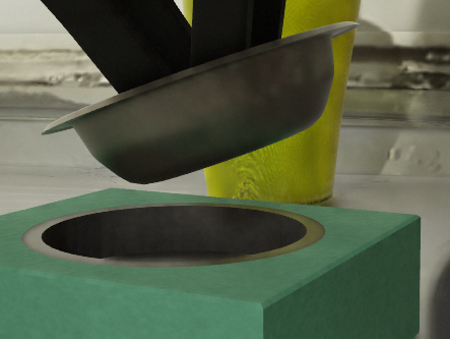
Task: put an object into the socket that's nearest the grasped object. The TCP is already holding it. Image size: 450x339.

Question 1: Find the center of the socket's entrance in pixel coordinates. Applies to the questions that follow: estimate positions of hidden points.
[176, 229]
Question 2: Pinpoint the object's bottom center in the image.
[229, 156]
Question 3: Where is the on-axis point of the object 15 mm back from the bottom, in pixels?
[205, 88]
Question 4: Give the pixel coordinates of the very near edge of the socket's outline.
[171, 261]
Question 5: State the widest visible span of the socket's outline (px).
266 px
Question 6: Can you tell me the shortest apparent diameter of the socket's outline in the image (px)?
56 px
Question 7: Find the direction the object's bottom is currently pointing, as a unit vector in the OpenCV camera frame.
[0.33, 0.94, 0.02]
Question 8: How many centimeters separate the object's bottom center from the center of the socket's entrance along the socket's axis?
1.5 cm
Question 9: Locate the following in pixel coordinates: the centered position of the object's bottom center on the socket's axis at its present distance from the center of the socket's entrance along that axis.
[175, 157]
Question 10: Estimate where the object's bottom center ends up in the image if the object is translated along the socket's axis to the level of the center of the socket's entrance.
[229, 227]
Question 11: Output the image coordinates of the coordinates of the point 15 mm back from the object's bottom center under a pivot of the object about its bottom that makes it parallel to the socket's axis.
[228, 84]
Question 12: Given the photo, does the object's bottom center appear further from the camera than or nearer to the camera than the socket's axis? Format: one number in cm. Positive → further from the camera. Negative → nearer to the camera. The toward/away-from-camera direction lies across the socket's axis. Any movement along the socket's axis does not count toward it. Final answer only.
0.1
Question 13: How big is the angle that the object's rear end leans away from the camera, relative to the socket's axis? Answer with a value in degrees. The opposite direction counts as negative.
6
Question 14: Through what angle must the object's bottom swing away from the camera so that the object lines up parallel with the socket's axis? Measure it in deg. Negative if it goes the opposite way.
6
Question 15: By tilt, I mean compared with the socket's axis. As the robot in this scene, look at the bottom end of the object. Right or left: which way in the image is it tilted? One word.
right
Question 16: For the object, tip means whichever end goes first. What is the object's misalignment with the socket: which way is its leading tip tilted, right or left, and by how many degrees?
Right, 19 degrees
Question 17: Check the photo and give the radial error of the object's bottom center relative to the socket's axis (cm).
1.1 cm
